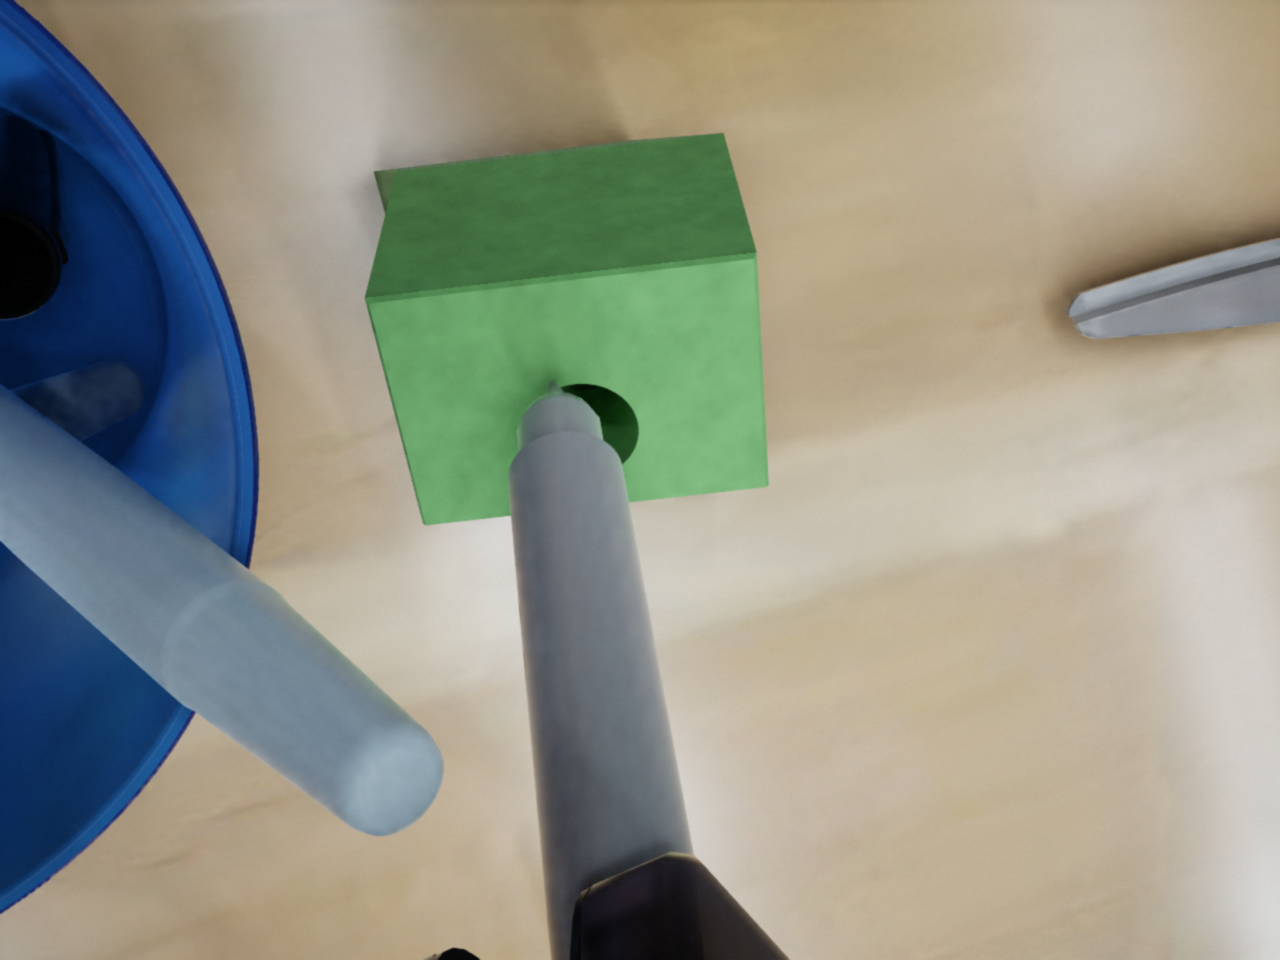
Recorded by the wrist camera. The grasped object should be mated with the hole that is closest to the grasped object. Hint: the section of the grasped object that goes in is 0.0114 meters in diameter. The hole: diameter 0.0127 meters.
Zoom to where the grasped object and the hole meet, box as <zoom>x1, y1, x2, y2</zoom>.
<zoom>240, 80, 760, 600</zoom>
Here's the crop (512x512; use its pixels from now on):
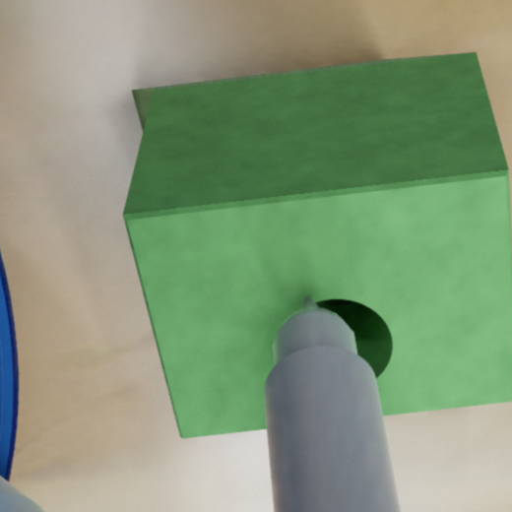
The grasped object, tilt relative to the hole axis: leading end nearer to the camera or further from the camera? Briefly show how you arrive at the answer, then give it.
If it were straight, the grasped object would be seen about 32° from end-on
It's seen about 37° from end-on
Its tail end leans 37 - 32 = 5° further from the camera, so its leading end points nearer to the camera
=> Nearer
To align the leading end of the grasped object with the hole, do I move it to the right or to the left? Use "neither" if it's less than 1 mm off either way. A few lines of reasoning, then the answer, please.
Leading end at (308, 299), hole at (336, 347)
Gap along the axis ≈ 0.2 mm
Pushed straight in, it lands at (308, 299)
Its miss has a component of 27.5 px to the left
Scale that way ≈ 9.03 px/mm
Offset = 27.5 / 9.03 = 3.0 mm
=> Right
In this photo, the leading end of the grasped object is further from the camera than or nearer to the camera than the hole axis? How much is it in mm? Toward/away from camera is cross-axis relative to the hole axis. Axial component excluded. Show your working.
Leading end at (308, 299), hole at (336, 347)
Gap along the axis ≈ 0.2 mm
Pushed straight in, it lands at (308, 299)
Its miss has a component of 48.4 px nearer to the camera
Scale that way ≈ 7.56 px/mm
Offset = 48.4 / 7.56 = 6.4 mm
=> Nearer, 6.4 mm
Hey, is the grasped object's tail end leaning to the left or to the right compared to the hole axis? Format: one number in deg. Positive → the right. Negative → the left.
5
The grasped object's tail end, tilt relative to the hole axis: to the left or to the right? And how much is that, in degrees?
Right, 5 deg
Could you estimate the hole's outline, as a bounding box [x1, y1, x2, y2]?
[280, 299, 392, 392]
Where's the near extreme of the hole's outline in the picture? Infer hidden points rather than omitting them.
(336, 299)
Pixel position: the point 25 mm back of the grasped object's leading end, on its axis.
(329, 458)
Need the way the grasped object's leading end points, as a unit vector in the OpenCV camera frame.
[-0.13, -0.66, 0.74]
